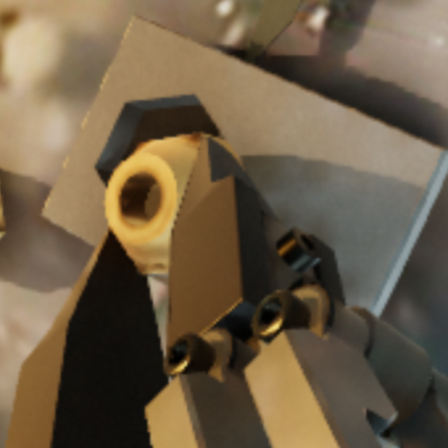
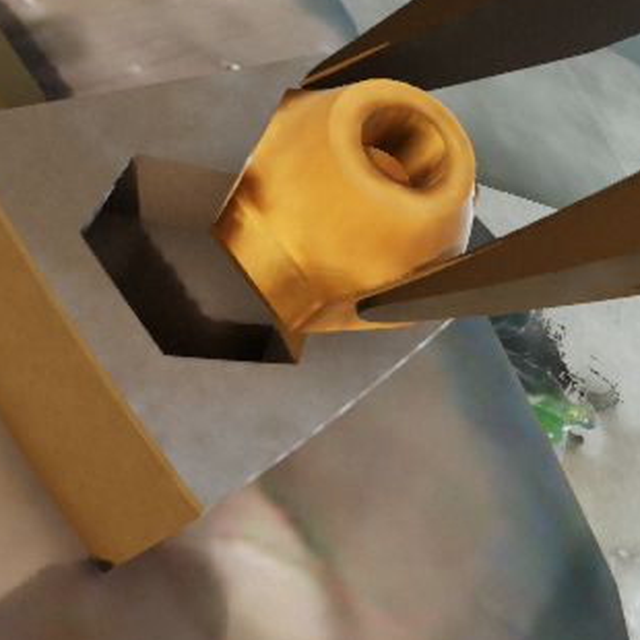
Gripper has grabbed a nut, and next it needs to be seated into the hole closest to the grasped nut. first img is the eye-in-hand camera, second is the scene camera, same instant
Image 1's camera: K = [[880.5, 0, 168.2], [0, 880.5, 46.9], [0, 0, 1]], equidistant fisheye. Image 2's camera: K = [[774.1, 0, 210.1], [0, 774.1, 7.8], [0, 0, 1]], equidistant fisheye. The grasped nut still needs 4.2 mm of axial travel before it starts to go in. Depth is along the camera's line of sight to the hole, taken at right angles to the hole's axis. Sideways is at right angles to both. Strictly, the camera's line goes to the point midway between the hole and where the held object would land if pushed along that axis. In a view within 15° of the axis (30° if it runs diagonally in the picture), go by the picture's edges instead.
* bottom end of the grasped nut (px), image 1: (201, 211)
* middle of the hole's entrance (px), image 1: (163, 162)
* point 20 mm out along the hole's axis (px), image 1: (123, 151)
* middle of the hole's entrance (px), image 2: (212, 255)
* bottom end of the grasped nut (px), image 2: (330, 231)
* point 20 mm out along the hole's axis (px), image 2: (313, 128)
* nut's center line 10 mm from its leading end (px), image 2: (368, 188)
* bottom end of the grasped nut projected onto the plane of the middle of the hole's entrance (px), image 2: (310, 253)
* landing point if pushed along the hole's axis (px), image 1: (208, 212)
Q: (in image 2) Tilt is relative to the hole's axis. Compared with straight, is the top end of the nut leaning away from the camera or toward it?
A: Toward
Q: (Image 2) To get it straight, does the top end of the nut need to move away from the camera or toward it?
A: Away
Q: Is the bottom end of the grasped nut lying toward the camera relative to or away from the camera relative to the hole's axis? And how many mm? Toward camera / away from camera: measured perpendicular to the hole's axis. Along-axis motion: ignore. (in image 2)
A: 10.9 mm away
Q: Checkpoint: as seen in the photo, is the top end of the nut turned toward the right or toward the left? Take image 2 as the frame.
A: left
